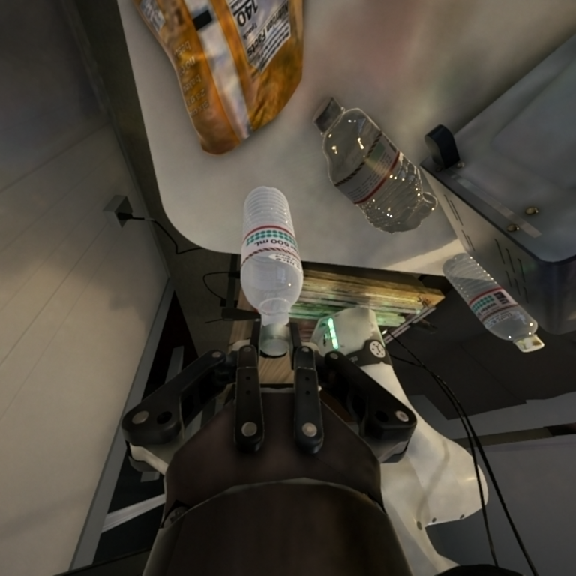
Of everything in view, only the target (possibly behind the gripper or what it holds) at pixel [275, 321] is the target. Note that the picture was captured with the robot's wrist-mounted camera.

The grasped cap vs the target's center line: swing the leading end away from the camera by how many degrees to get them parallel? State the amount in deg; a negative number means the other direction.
-12.5
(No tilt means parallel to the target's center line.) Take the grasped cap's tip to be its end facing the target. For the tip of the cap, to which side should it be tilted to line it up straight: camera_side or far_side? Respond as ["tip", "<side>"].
["tip", "camera_side"]
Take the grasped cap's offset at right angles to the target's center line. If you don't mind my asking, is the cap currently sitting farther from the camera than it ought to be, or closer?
farther
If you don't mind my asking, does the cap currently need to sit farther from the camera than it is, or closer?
closer
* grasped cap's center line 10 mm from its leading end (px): [275, 342]
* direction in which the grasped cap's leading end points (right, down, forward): [-0.02, -0.62, 0.79]
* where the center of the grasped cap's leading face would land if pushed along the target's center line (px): [275, 326]
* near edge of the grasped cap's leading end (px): [275, 323]
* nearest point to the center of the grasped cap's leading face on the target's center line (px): [276, 328]
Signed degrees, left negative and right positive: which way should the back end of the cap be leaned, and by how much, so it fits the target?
+5.1°
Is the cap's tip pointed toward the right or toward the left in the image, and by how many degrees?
Toward the right, 5.1°
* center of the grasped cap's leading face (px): [275, 333]
